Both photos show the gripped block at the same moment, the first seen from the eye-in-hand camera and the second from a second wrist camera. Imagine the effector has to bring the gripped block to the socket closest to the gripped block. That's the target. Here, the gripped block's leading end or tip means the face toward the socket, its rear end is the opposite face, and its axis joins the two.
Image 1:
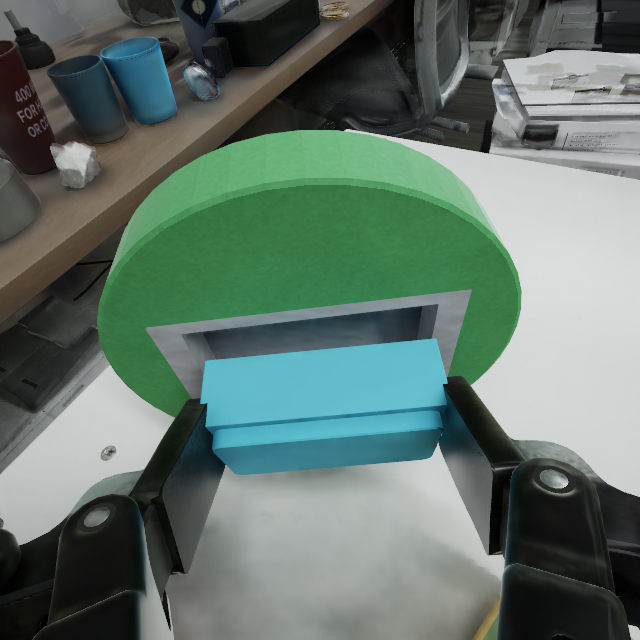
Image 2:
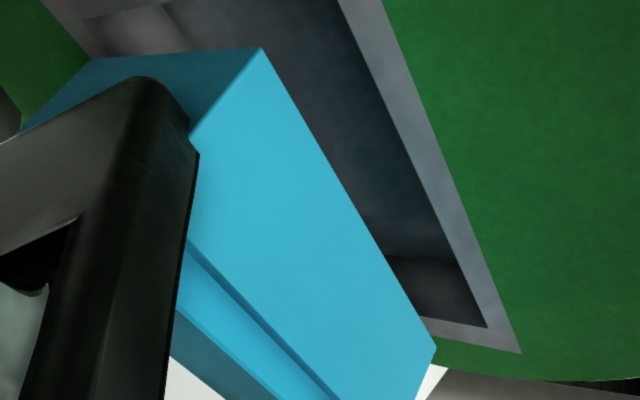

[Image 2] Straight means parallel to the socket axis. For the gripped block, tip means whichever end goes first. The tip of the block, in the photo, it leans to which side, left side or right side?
right
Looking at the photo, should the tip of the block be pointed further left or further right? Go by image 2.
It should be pointed further left.
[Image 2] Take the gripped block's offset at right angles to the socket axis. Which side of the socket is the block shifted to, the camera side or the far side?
The far side, 4 mm.
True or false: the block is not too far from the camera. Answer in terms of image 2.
False
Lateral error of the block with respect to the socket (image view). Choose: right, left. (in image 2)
Left
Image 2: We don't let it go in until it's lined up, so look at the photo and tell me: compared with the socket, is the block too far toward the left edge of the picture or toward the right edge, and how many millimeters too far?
Toward the left edge, 2 mm
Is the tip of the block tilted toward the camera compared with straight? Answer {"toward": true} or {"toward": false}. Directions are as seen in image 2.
{"toward": true}
